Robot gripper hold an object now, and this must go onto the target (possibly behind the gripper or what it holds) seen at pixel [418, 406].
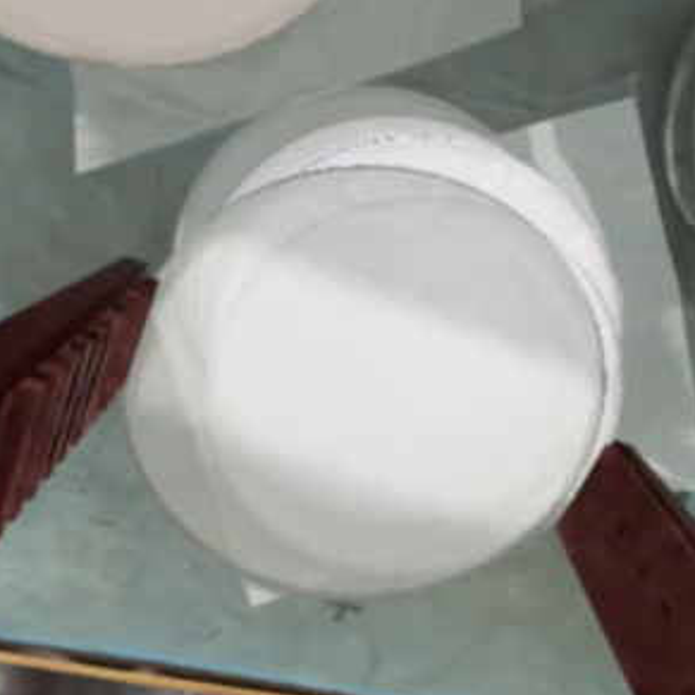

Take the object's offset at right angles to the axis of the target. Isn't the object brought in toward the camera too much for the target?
Yes
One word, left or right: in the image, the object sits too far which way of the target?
left
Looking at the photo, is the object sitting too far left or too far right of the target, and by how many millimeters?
Too far left, 9.6 mm
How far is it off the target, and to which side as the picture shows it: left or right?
9.6 mm to the left
